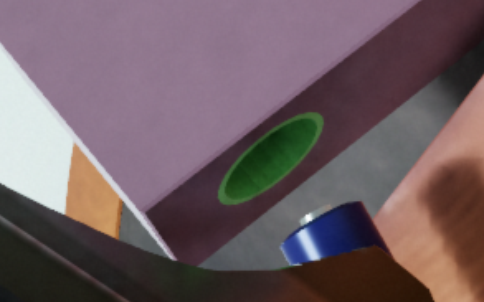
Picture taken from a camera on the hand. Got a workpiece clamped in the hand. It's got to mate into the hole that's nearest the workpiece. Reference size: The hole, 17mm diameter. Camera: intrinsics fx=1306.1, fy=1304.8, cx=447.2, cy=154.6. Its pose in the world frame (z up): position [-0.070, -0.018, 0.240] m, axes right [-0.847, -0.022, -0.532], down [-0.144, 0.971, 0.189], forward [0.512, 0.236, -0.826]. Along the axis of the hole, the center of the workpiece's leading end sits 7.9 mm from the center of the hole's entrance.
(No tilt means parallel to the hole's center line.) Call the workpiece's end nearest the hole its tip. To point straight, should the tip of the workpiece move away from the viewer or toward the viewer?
away
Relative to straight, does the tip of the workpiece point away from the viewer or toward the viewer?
toward
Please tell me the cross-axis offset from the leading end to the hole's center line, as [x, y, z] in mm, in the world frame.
[-3.5, -4.5, 6.7]
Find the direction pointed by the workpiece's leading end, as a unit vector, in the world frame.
[0.59, -0.80, 0.03]
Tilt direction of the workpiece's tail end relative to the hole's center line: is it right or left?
Left
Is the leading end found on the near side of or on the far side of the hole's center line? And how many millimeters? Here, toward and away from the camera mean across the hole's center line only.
Far side, 9 mm
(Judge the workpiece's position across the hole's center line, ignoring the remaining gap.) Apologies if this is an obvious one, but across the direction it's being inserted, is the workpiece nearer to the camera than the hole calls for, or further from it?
further
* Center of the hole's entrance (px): [271, 159]
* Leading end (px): [314, 212]
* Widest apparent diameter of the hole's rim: 116 px
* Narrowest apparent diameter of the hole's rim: 40 px
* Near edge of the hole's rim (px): [258, 143]
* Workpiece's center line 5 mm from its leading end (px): [330, 241]
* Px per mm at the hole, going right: 6.8
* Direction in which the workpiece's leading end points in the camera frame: [-0.50, -0.86, 0.09]
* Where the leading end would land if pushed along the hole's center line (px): [282, 175]
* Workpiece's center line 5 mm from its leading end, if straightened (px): [335, 236]
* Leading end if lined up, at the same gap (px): [305, 197]
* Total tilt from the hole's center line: 16 degrees
